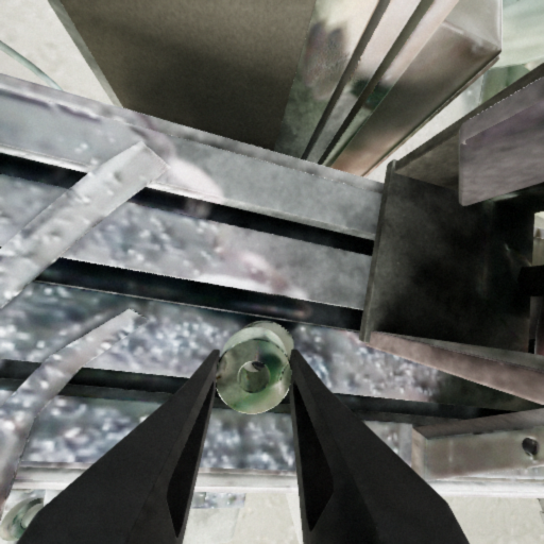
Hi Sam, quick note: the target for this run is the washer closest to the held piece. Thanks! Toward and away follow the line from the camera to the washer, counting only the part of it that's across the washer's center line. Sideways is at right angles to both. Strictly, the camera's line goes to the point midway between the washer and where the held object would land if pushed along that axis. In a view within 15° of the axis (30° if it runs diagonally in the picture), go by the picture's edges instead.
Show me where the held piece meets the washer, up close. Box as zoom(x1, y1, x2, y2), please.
zoom(150, 290, 300, 440)
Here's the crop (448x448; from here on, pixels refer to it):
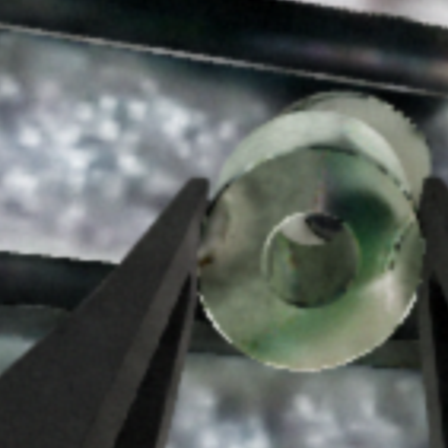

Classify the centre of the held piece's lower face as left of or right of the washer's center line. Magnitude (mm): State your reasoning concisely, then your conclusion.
Leading end at [312, 205], washer at [343, 200]
Gap along the axis ≈ 8.8 mm
Pushed straight on, it lands at [308, 193]
Its miss has a component of 29.8 px left
Scale that way ≈ 4.62 px/mm
Offset = 29.8 / 4.62 = 6.5 mm
So: 6.5 mm left

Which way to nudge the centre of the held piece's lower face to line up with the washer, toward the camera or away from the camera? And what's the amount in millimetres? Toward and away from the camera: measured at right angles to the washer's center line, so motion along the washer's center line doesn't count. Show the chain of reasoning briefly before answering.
Leading end at [312, 205], washer at [343, 200]
Gap along the axis ≈ 8.8 mm
Pushed straight on, it lands at [308, 193]
Its miss has a component of 22.0 px toward the camera
Scale that way ≈ 4.55 px/mm
Offset = 22.0 / 4.55 = 4.8 mm
So: 4.8 mm away

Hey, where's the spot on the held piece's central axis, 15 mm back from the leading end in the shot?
[311, 243]

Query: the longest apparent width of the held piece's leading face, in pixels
198

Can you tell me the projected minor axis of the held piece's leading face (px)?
187

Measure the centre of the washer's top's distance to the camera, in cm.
15.0 cm

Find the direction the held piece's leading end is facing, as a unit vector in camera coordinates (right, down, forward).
[-0.08, -0.04, 1.00]

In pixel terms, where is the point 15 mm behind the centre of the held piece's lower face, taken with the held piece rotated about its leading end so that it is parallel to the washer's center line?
[320, 230]

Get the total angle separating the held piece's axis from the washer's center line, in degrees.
10
